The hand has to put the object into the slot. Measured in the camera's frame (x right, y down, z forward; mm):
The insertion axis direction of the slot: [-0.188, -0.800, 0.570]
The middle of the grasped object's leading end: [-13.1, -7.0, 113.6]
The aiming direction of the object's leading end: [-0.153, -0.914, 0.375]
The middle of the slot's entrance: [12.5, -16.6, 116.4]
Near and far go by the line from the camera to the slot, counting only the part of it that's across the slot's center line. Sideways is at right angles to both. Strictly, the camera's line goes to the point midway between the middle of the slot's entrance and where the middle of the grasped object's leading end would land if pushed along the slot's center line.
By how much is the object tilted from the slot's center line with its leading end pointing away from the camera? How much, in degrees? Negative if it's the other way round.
-12.5

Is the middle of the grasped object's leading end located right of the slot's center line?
no

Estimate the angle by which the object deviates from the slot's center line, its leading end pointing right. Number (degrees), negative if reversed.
3.8
